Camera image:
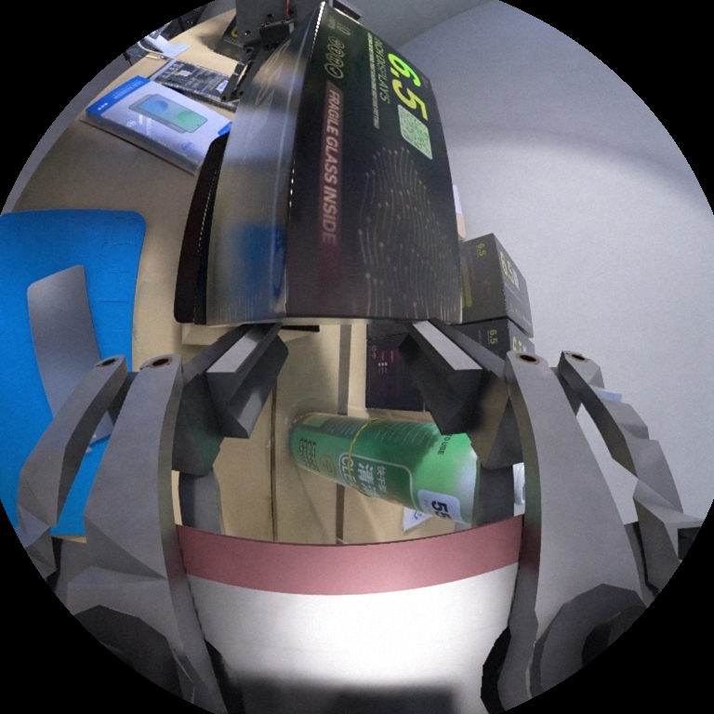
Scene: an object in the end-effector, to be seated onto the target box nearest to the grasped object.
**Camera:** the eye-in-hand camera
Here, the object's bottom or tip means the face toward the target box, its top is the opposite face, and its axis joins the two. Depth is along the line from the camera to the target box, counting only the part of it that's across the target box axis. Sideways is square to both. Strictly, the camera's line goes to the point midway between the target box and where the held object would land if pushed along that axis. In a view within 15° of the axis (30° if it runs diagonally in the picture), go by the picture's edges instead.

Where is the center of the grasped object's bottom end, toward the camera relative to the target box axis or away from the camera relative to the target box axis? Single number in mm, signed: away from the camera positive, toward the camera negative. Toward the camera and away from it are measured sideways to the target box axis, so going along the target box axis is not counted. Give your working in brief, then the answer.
Bottom at (283, 199), target box at (267, 217)
Gap along the axis ≈ 25.3 mm
Pushed straight on, it lands at (267, 217)
Its miss has a component of 0.1 px away from the camera
Scale that way ≈ 1.02 px/mm
Offset = 0.1 / 1.02 = 0.1 mm
Answer: 0.1

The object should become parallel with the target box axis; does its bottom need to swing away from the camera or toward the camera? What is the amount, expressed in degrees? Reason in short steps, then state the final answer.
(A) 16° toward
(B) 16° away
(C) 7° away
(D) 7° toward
Bottom at (283, 199)
50 mm back along its center line: (327, 166)
If it were straight, that would be at (327, 157)
The difference has a component of 6.3 px toward the camera
At about 0.98 px/mm, that's 6.3 / 0.98 = 6.4 mm
Its top leans asin(6.4 / 50) = 7° that way, so its bottom points away from the camera
Answer: D

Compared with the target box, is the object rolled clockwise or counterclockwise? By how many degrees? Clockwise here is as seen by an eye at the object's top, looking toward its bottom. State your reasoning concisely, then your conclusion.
Across its bottom, its midline runs from (217, 186) to (336, 215)
Matched to the target box, that would run from (218, 181) to (336, 219)
So it's rolled about 5° counterclockwise
Answer: Counterclockwise, 5°
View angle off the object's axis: 37°
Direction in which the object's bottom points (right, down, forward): [-0.68, -0.07, 0.73]
